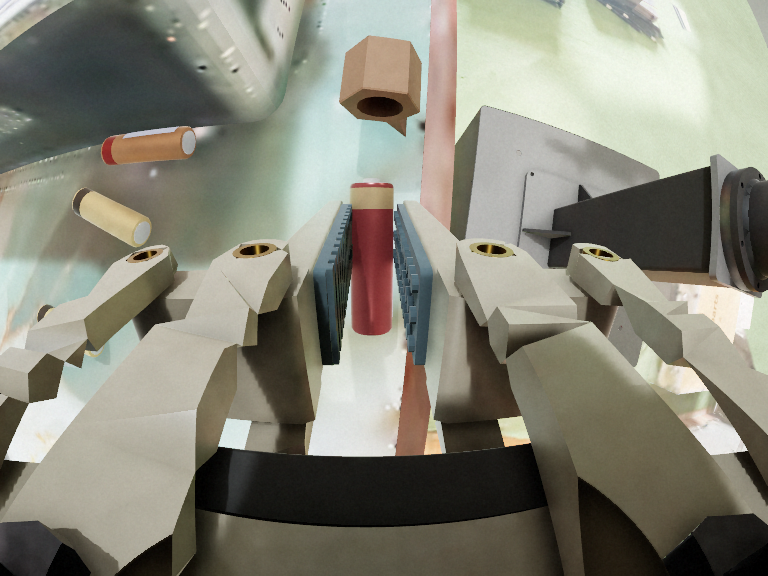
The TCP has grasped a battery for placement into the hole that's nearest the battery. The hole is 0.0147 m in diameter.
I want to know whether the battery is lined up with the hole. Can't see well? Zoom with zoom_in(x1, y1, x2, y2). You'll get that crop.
zoom_in(230, 0, 550, 320)
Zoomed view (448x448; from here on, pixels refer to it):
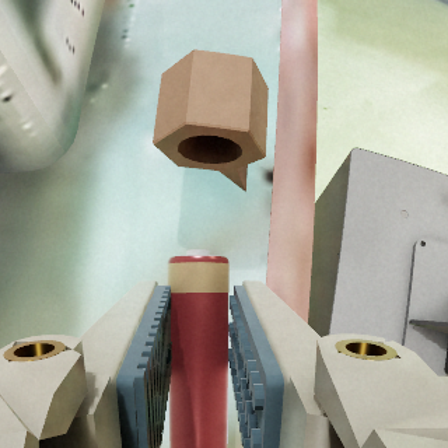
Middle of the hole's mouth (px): [209, 150]
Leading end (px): [198, 250]
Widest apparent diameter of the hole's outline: 65 px
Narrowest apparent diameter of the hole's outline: 28 px
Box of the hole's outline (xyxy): [177, 135, 242, 163]
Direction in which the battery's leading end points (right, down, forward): [0.00, -0.97, -0.24]
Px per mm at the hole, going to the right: 4.4
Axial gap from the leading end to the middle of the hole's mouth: 23.7 mm
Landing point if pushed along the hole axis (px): [205, 157]
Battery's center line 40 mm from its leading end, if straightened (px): [186, 427]

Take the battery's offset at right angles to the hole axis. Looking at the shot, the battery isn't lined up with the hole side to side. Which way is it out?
Left

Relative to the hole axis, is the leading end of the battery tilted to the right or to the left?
Left

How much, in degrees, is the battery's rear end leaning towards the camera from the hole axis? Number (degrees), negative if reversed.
-10

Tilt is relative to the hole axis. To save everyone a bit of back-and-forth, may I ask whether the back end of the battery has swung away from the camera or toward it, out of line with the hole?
Away

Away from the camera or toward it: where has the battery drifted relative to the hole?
Away from it

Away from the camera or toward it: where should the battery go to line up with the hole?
Toward it
